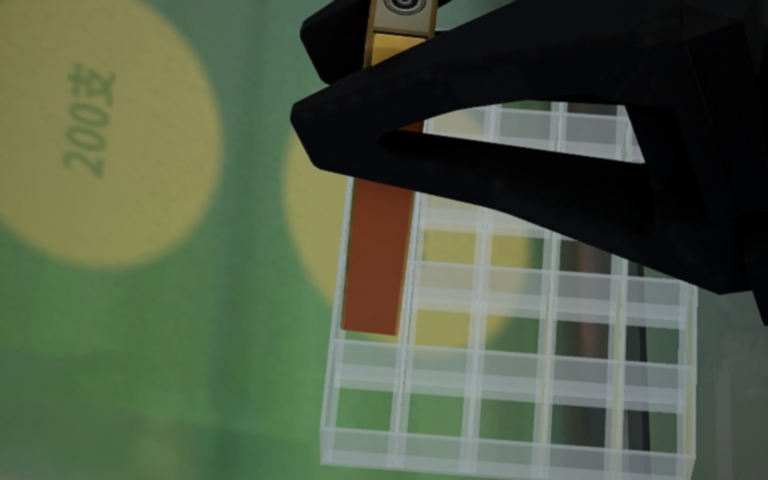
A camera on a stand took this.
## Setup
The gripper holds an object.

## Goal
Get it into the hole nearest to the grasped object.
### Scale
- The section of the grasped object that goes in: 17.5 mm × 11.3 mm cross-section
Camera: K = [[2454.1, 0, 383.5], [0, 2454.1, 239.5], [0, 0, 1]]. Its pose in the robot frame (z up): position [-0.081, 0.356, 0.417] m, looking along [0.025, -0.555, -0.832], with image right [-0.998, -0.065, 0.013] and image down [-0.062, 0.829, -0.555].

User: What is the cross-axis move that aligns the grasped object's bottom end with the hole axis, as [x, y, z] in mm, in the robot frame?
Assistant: [0.1, -0.6, 0.0]
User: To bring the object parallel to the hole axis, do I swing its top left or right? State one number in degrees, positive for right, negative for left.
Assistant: -3
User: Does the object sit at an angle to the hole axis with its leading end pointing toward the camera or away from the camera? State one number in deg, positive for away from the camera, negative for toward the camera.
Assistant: -4
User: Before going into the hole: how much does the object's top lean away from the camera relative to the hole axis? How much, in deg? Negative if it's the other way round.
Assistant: 4
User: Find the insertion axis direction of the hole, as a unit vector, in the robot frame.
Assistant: [0.00, 0.00, -1.00]
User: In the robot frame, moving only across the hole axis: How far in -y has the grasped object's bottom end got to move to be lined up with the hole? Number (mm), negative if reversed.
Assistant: 1
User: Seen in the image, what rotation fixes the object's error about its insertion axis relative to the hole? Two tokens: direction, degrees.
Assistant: anticlockwise 2
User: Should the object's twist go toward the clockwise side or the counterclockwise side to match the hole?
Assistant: counterclockwise
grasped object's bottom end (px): [373, 298]
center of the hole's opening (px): [372, 300]
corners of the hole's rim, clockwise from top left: [342, 259], [408, 263], [403, 342], [335, 338]
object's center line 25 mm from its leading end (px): [381, 218]
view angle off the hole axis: 32°
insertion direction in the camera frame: [-0.01, 0.56, 0.83]
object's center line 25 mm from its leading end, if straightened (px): [374, 226]
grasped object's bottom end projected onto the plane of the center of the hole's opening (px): [373, 302]
